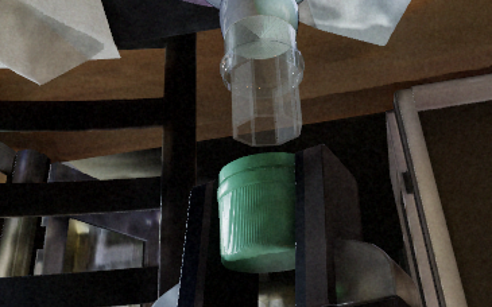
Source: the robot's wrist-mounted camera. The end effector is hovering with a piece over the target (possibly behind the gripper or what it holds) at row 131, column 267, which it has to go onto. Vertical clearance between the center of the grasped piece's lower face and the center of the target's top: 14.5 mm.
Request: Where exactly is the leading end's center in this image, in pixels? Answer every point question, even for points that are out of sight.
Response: (267, 172)
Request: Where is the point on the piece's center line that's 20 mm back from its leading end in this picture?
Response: (274, 250)
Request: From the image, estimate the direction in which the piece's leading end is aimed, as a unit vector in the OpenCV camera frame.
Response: [-0.11, -0.86, 0.50]
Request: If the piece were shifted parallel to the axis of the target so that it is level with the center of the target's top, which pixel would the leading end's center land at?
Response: (264, 123)
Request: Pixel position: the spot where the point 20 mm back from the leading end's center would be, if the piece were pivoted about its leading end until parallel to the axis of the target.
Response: (273, 250)
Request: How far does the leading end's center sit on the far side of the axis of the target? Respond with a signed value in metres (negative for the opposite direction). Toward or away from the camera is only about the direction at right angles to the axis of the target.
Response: -0.0048
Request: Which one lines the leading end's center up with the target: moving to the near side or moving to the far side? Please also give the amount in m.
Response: Far side, 0.0048 m
